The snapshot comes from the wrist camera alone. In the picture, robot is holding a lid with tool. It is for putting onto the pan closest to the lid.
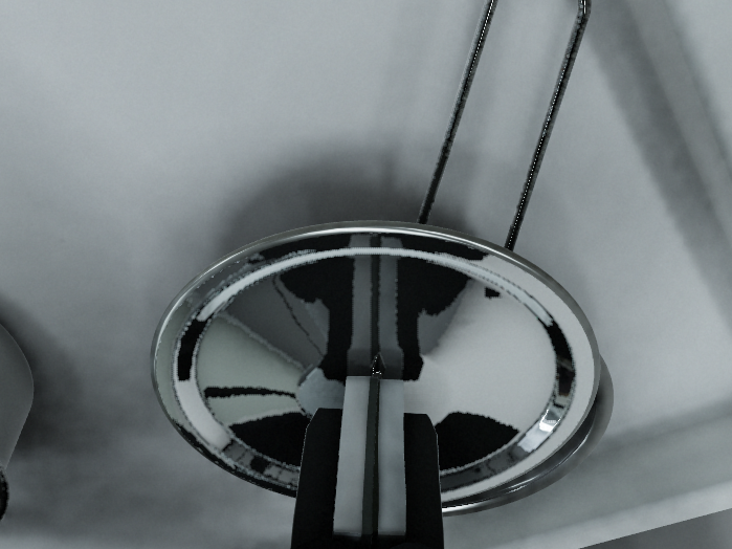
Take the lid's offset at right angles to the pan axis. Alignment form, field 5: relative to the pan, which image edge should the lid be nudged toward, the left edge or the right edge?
Right edge
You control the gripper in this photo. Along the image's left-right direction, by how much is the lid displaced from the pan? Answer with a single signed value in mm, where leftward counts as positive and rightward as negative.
+10.7 mm
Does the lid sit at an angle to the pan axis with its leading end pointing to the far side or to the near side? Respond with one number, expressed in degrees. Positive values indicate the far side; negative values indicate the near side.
0
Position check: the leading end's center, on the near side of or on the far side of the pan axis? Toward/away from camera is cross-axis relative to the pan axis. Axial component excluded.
Near side
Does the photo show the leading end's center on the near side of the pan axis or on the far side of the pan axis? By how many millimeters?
26.4 mm to the near side
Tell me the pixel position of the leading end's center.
x=374, y=383
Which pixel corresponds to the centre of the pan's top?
x=420, y=422
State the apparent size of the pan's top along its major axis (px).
386
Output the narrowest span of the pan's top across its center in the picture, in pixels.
231
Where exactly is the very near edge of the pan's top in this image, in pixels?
x=420, y=286
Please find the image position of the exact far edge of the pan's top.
x=420, y=519
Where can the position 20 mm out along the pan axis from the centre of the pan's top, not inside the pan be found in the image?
x=424, y=496
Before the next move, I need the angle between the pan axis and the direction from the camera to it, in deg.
56
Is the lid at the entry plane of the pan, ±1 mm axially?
No
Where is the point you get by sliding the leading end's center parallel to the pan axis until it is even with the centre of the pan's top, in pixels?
x=375, y=357
